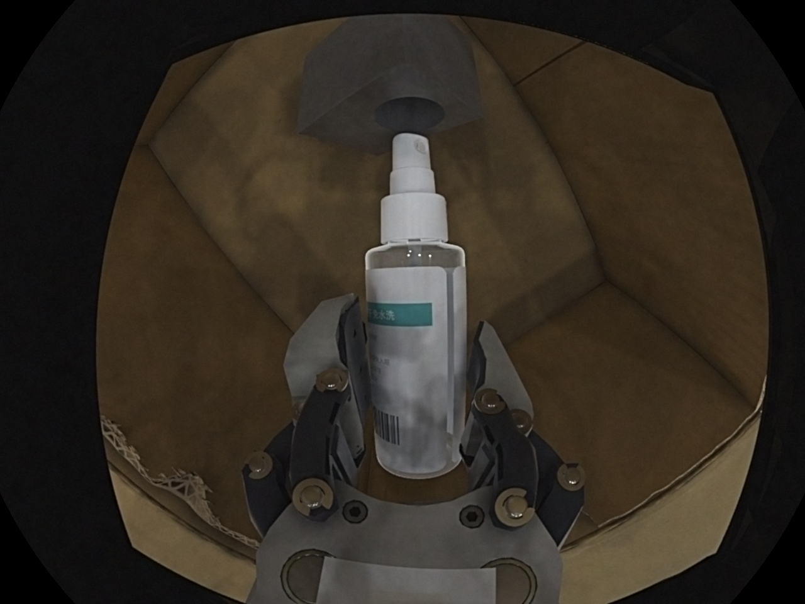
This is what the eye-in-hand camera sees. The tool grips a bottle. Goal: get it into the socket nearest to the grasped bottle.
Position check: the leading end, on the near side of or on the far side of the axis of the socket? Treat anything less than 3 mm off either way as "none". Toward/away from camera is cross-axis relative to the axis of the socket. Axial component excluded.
far side
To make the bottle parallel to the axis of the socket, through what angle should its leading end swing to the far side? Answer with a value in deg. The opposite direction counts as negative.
1
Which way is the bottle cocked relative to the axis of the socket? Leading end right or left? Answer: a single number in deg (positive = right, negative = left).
0
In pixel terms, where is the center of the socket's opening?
(409, 115)
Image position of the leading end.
(410, 138)
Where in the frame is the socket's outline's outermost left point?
(373, 117)
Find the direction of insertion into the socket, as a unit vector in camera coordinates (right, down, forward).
[-0.03, -1.00, -0.07]
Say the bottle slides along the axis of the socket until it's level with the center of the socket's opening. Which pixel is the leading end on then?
(410, 132)
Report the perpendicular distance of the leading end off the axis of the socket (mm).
14.8
